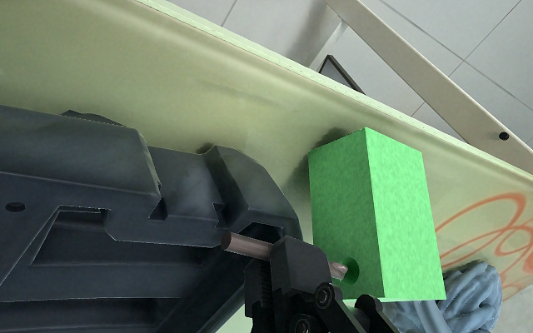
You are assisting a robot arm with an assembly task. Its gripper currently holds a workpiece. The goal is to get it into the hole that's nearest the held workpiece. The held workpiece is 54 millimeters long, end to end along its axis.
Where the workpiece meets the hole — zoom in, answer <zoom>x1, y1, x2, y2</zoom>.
<zoom>310, 220, 410, 320</zoom>
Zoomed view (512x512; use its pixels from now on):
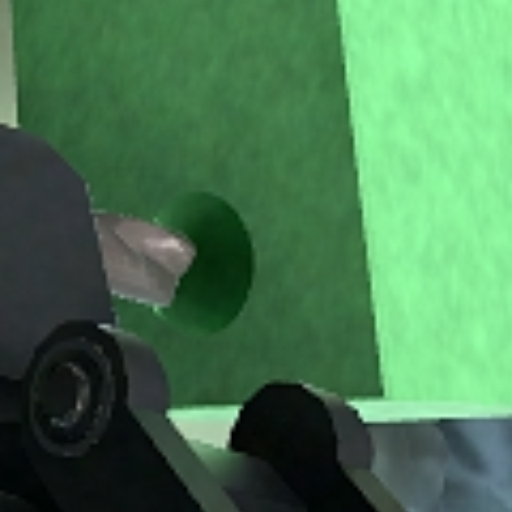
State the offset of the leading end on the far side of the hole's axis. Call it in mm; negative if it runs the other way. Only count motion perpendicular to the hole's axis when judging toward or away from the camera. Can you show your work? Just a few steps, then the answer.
Leading end at [182, 270], hole at [196, 263]
Gap along the axis ≈ 5.1 mm
Pushed straight in, it lands at [226, 274]
Its miss has a component of 29.8 px to the near side
Scale that way ≈ 10.8 px/mm
Offset = 29.8 / 10.8 = 2.8 mm
Answer: -2.8
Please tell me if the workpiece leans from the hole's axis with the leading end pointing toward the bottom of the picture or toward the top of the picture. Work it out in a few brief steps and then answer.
Leading end at [182, 270]
10 mm back along its center line: [87, 245]
If it were straight, that would be at [90, 262]
The difference has a component of 17.6 px toward the top of the picture
At about 14.77 px/mm, that's 17.6 / 14.77 = 1.2 mm
Its rear end leans asin(1.2 / 10) = 7° that way, so its leading end points toward the bottom of the picture
Answer: Down
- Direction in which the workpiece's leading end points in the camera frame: [0.77, 0.33, 0.55]
